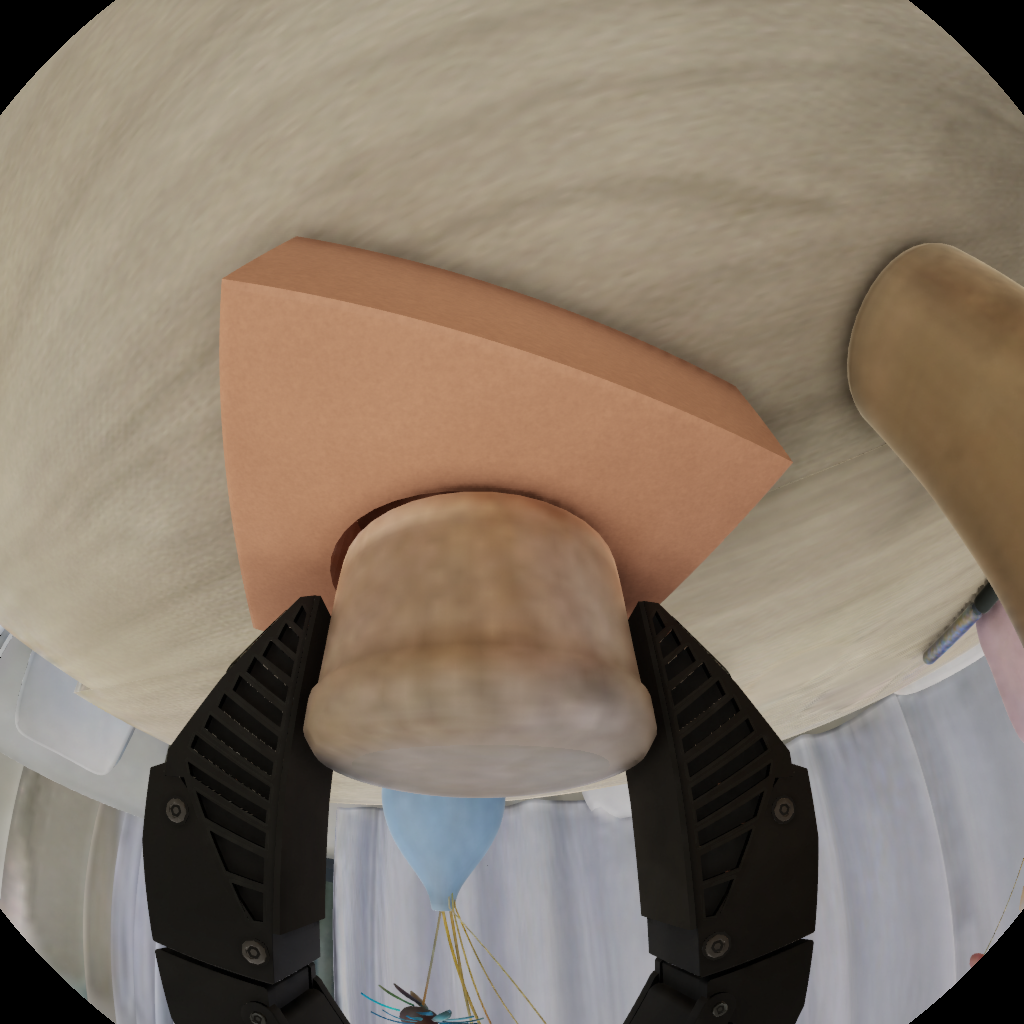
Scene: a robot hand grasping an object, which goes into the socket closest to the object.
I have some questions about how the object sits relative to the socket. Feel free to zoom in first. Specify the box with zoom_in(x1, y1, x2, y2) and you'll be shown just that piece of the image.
zoom_in(200, 340, 770, 910)
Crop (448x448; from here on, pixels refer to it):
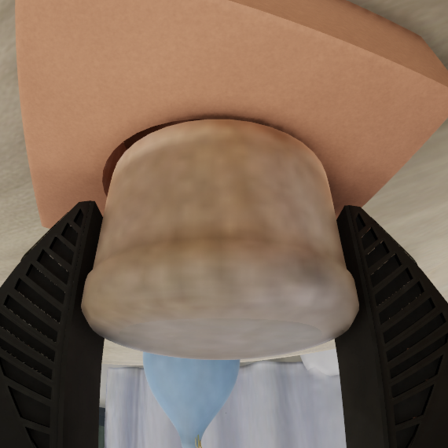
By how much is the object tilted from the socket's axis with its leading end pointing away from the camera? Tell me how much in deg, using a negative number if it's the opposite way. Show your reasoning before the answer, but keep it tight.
Leading end at [219, 197]
30 mm back along its center line: [220, 292]
If it were straight, that would be at [219, 292]
The difference has a component of 0.6 px nearer to the camera
At about 1.26 px/mm, that's 0.6 / 1.26 = 0.5 mm
Its tail end leans asin(0.5 / 30) = 1° that way, so its leading end points further from the camera
Answer: 1
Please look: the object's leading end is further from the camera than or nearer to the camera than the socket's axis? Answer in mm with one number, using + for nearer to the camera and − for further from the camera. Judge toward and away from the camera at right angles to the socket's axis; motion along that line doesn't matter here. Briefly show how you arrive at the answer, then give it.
Leading end at [219, 197], socket at [209, 198]
Gap along the axis ≈ 2.1 mm
Pushed straight in, it lands at [219, 191]
Its miss has a component of 7.2 px nearer to the camera
Scale that way ≈ 1.86 px/mm
Offset = 7.2 / 1.86 = 3.9 mm
Answer: 3.9
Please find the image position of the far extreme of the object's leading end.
[217, 247]
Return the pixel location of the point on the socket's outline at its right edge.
[314, 199]
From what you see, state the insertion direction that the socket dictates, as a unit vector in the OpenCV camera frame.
[-0.04, -0.71, 0.70]
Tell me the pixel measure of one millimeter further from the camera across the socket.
1.8
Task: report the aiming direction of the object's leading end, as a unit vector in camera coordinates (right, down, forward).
[-0.04, -0.70, 0.72]
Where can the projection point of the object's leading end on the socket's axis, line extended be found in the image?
[208, 204]
